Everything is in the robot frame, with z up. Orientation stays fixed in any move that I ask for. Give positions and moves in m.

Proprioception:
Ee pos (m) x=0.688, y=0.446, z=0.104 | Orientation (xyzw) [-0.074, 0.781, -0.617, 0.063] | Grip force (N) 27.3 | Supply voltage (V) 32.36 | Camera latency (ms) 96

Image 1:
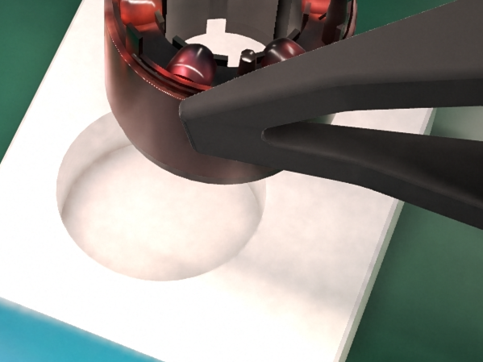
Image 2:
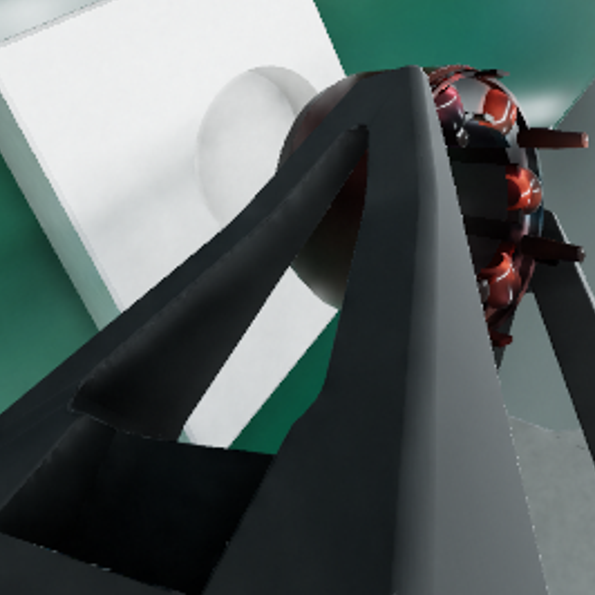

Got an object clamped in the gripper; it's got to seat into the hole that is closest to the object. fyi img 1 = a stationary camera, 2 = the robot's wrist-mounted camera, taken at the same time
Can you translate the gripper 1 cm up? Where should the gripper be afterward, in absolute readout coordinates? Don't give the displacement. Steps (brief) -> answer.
Now at x=0.688, y=0.446, z=0.104
Move by x=0.000, y=0.000, z=0.010
x: 0.688 + 0.000 = 0.688
y: 0.446 + 0.000 = 0.446
z: 0.104 + 0.010 = 0.114
Final answer: x=0.688, y=0.446, z=0.114

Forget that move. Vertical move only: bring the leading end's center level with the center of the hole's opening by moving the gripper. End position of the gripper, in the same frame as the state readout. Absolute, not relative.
x=0.688, y=0.446, z=0.053
